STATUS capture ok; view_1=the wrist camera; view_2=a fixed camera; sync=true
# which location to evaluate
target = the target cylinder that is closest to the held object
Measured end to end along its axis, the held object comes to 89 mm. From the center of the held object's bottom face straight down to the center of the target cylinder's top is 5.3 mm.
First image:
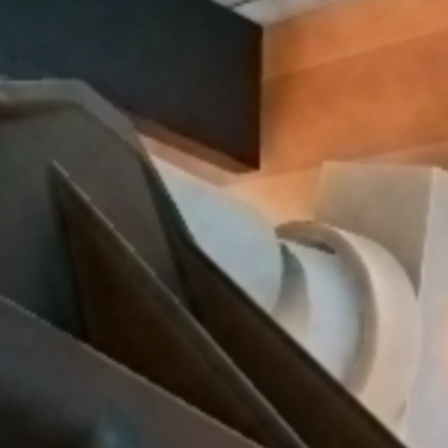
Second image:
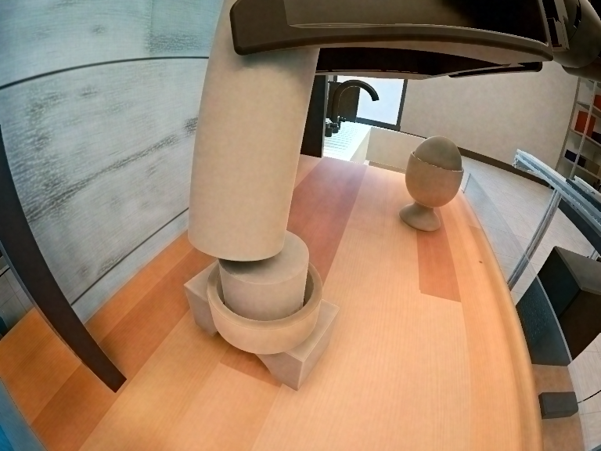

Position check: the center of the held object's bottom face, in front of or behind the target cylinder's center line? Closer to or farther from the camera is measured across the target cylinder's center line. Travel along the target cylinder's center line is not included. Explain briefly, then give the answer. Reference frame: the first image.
The first image: leading end at (212, 272), target cylinder at (248, 314)
The second image: leading end at (235, 238), target cylinder at (263, 250)
Let g be the gap along the axis, d the offset away from the first image's camera, and s the offset downward in the first image
s ≈ -5.9 mm
In the first image it looks 7.8 mm out along the axis: 0.66 g + 0.75 d + 0.02 s = 7.8
In the second image it looks 3.5 mm out along the axis: 0.78 g - 0.49 d - 0.38 s = 3.5
Solving: g = 5.3 mm, d = 5.9 mm
Final answer: behind
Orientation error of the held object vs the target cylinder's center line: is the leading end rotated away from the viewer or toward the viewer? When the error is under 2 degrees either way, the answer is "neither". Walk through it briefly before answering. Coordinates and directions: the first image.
Leading end at (212, 272)
10 mm back along its center line: (185, 264)
If it were straight, that would be at (174, 264)
The difference has a component of 10.0 px toward the viewer
At about 3.9 px/mm, that's 10.0 / 3.9 = 2.6 mm
Its tail end leans asin(2.6 / 10) = 15° that way, so its leading end points away from the viewer
Final answer: away
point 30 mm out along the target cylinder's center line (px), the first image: (126, 292)
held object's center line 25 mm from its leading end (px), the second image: (246, 154)
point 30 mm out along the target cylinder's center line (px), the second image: (264, 157)
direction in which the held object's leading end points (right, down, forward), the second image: [-0.18, 0.93, 0.32]
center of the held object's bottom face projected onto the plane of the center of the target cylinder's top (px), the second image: (236, 252)
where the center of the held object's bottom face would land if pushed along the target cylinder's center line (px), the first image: (231, 276)
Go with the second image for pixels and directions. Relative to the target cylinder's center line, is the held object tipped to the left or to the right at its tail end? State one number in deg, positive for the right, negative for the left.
8
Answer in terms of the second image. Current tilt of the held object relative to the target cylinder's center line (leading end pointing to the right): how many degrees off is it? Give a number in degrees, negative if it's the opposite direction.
-8
